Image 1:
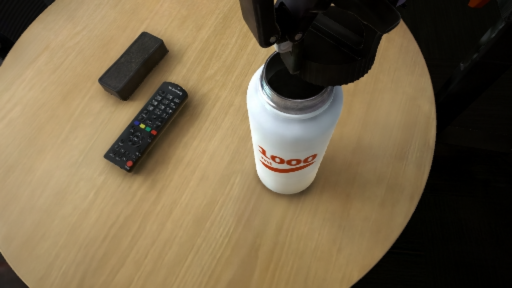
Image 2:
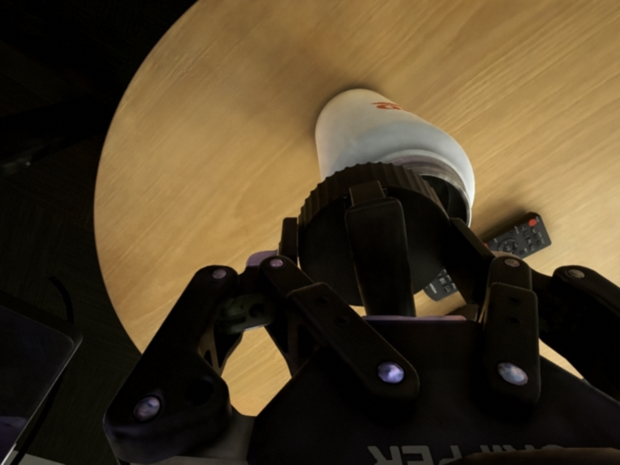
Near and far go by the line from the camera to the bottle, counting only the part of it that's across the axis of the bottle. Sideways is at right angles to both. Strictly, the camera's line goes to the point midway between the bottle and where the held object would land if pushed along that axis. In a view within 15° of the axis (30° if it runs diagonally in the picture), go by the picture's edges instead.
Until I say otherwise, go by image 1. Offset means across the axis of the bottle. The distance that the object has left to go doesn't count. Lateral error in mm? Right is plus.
23.7 mm
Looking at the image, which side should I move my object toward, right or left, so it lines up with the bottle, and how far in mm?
Left, 23.7 mm
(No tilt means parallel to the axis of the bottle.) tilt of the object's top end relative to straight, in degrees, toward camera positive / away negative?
-7°
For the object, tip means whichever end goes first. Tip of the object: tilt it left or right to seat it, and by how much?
Left by 6°
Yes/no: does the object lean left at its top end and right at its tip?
yes
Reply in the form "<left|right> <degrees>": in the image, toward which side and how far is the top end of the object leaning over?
left 6
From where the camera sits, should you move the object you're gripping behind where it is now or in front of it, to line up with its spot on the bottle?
In front
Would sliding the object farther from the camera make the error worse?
Yes
